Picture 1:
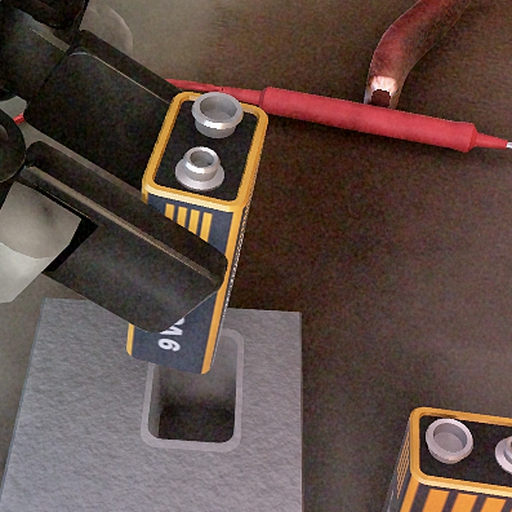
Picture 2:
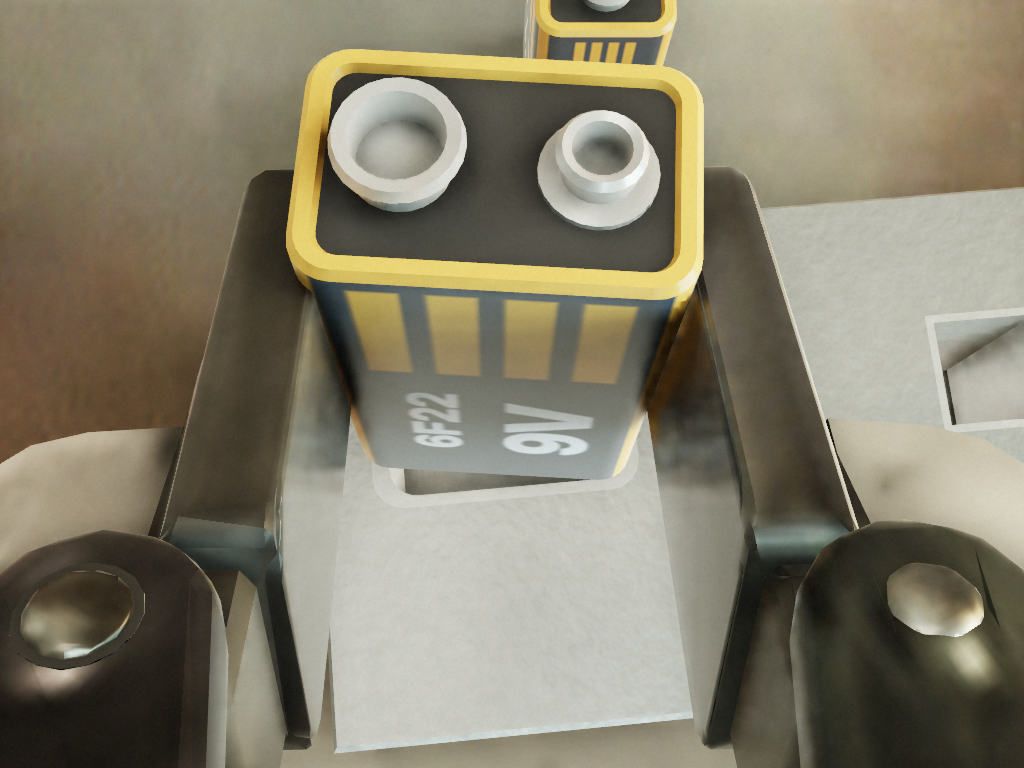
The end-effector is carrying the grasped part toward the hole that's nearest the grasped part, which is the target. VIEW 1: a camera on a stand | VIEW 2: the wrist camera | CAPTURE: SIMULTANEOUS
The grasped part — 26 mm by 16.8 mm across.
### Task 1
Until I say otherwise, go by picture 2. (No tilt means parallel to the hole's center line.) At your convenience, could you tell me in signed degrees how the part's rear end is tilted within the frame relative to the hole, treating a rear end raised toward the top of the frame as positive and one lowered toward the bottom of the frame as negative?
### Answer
+6°
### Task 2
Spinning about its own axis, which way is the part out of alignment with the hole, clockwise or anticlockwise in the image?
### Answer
It's out clockwise.
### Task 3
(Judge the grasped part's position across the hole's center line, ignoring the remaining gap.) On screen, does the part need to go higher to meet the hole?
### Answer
Yes
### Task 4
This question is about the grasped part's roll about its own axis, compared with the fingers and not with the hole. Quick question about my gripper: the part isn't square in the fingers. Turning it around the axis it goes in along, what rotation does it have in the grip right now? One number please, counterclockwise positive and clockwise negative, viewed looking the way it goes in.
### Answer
-4°
